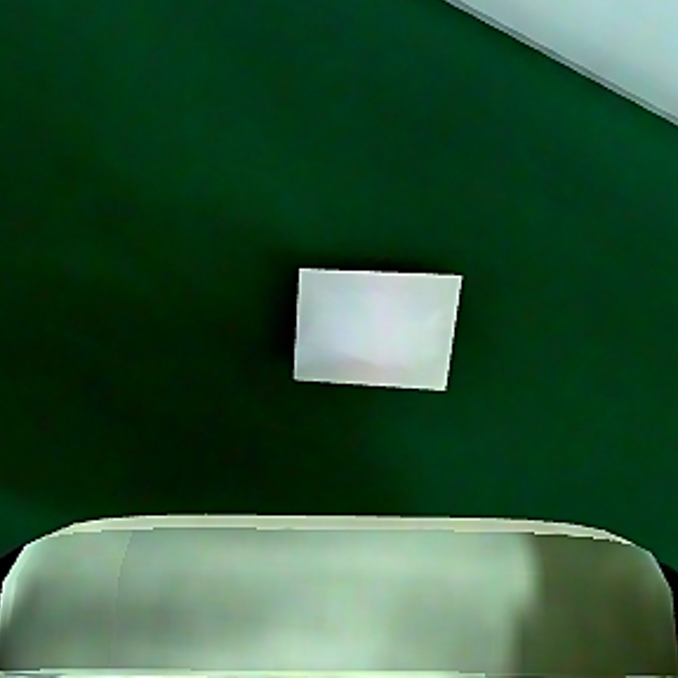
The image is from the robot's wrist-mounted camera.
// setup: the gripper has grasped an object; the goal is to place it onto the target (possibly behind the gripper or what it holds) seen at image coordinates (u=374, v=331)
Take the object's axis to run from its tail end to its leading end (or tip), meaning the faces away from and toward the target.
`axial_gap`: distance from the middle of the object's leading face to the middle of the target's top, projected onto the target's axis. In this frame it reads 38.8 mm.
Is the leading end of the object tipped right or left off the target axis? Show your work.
Leading end at (340, 575)
10 mm back along its center line: (338, 675)
If it were straight, that would be at (332, 661)
The difference has a component of 7.2 px right
At about 9.37 px/mm, that's 7.2 / 9.37 = 0.8 mm
Its tail end leans asin(0.8 / 10) = 5° that way, so its leading end points left
Answer: left
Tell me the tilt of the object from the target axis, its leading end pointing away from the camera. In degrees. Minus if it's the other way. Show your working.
If it were straight, the object would be seen about 57° from end-on
It's seen about 85° from end-on
Its tail end leans 85 - 57 = 28° away from the camera, so its leading end points toward the camera
Answer: -28
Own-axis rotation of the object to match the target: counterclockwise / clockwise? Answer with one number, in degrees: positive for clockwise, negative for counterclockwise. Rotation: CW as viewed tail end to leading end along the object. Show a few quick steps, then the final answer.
Across its leading end, its midline runs from (99, 572) to (577, 577)
Matched to the target, that would run from (100, 572) to (578, 577)
So it's rolled about 0°
Answer: 0
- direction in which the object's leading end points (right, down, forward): [0.01, -0.88, 0.47]
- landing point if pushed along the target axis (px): (363, 329)
